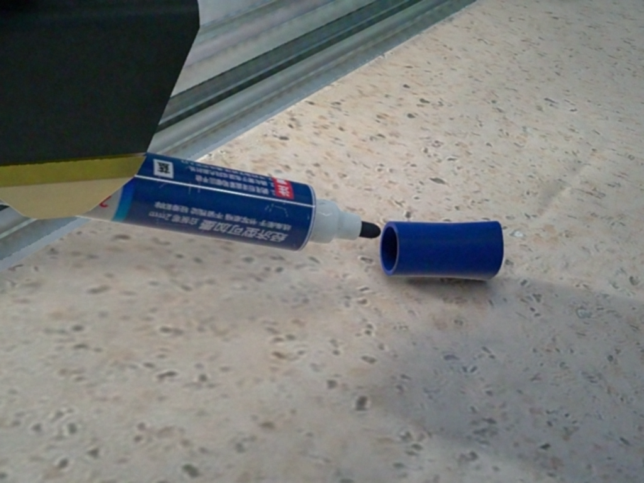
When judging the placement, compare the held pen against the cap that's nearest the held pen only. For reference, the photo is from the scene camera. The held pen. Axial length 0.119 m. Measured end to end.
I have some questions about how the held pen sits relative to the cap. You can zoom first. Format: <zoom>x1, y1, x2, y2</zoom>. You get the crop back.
<zoom>280, 140, 450, 310</zoom>
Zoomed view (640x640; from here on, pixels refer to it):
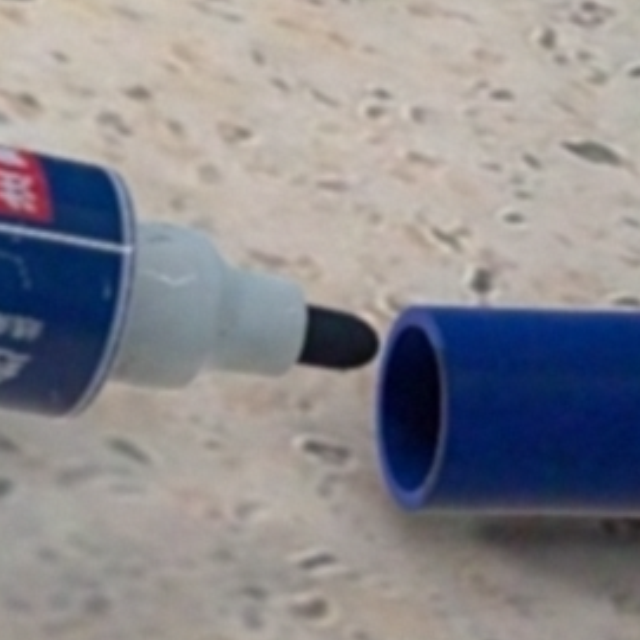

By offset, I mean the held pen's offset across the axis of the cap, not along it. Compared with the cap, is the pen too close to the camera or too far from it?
Too close

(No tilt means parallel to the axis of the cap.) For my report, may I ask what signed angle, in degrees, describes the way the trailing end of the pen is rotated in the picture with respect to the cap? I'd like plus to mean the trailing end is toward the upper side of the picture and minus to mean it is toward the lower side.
+7.8°

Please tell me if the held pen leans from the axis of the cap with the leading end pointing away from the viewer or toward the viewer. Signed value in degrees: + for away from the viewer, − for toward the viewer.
+5.5

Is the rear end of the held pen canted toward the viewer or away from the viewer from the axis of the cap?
Toward

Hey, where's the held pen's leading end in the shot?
(378, 348)

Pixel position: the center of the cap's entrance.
(410, 408)

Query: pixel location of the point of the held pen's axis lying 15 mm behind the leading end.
(195, 314)

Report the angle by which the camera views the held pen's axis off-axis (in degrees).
64.0°

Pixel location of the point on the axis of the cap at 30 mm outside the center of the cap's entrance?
(24, 399)

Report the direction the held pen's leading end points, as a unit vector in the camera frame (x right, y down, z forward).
[0.91, 0.16, 0.39]

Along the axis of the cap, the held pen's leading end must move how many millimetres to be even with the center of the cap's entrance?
3.6 mm

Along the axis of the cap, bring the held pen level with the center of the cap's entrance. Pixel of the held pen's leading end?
(423, 349)
